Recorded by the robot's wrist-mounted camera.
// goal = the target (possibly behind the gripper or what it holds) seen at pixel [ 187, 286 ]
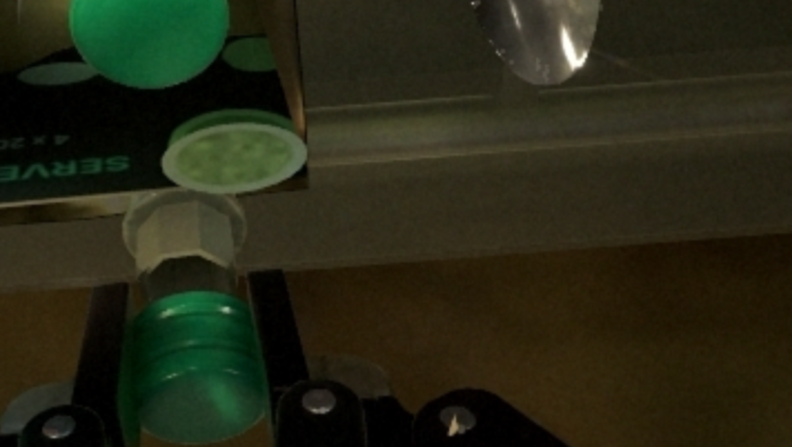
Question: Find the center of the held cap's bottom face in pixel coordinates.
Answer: (194, 330)
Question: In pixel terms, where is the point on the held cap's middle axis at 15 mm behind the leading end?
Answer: (199, 400)
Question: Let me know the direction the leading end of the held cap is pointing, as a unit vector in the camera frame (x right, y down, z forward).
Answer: [-0.06, -0.65, 0.75]
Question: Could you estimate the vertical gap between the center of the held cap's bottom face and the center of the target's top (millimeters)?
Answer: 8.2 mm
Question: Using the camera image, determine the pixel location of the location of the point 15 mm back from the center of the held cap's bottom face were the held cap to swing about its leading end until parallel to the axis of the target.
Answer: (197, 396)
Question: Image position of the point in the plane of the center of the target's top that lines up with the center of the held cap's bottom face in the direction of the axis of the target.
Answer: (192, 298)
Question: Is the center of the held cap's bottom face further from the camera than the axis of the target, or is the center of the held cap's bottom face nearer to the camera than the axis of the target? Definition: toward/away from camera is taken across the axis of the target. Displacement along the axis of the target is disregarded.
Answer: further
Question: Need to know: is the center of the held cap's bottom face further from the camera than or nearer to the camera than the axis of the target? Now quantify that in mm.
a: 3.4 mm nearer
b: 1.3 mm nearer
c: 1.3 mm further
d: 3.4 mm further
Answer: d
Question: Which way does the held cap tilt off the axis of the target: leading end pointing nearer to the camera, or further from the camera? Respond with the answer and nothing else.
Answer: nearer
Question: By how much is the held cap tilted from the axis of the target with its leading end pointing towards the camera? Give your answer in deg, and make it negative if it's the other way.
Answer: 6
